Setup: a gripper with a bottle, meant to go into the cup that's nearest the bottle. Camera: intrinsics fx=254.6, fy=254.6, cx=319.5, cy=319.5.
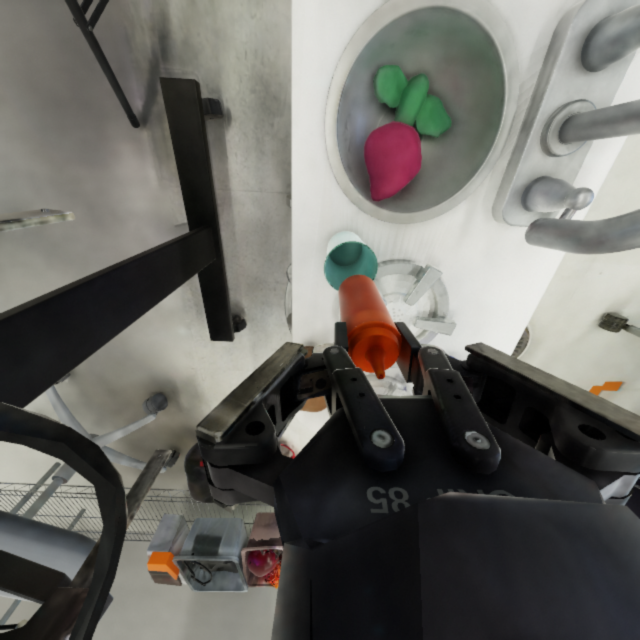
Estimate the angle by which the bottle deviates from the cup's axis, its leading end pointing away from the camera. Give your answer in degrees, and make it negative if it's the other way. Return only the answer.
+1
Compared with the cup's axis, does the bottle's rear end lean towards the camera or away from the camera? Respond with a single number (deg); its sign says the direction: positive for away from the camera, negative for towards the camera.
-1
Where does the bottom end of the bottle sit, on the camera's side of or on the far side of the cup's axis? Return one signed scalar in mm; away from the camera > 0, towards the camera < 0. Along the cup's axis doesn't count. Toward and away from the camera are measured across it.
+19.6
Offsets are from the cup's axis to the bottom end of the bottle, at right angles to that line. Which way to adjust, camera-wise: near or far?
Near.
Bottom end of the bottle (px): (357, 292)
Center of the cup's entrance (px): (350, 268)
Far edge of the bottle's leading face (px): (361, 308)
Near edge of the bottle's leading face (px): (352, 275)
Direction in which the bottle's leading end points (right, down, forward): [0.02, -0.49, 0.87]
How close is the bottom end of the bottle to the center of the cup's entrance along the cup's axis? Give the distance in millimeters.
Hard to tell from this far: about 2 to 26 mm. A closer look would help.
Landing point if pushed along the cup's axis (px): (356, 288)
